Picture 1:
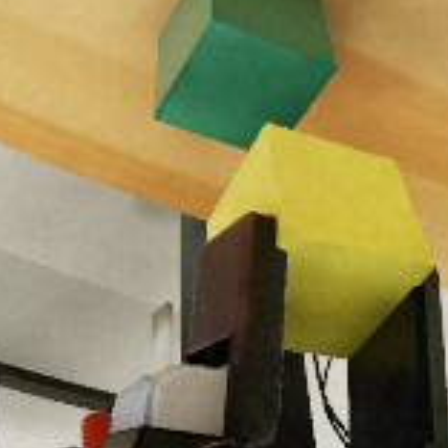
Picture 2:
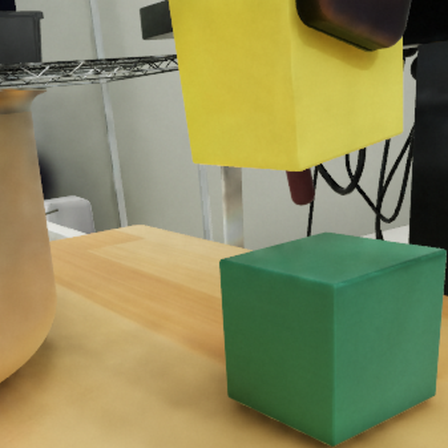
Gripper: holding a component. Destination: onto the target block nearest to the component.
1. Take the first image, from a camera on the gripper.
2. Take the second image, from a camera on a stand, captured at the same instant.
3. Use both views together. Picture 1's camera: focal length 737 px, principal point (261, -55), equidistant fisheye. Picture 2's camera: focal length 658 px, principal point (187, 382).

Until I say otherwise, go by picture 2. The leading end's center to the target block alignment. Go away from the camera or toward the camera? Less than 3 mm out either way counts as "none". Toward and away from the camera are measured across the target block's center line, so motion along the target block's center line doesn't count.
toward
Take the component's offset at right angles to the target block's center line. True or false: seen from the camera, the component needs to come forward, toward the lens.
True
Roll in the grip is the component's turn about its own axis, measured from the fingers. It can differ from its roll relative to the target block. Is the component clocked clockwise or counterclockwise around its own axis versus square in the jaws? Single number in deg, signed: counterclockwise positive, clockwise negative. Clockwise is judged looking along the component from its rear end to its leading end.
2
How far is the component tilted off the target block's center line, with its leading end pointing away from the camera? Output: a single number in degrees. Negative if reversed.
6
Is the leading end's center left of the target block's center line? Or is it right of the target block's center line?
left
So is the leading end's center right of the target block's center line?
no
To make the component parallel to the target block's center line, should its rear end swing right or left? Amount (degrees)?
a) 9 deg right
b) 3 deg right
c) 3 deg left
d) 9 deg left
b
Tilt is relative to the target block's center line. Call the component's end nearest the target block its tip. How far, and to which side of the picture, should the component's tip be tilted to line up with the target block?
3° to the left
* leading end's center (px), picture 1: (299, 193)
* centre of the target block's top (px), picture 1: (244, 95)
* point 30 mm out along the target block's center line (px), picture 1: (253, 207)
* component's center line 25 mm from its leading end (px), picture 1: (319, 287)
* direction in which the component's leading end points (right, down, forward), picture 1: [-0.10, -0.40, 0.91]
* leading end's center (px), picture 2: (295, 149)
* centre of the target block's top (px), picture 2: (329, 254)
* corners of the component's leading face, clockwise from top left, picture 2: (191, 164), (291, 132), (404, 133), (299, 172)
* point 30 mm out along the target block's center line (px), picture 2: (330, 73)
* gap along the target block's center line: 17.3 mm
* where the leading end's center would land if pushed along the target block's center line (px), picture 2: (296, 238)
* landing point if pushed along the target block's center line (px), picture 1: (290, 133)
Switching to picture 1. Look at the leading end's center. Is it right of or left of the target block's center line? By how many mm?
right, 8.8 mm
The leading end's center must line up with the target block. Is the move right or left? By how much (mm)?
left, 8.8 mm
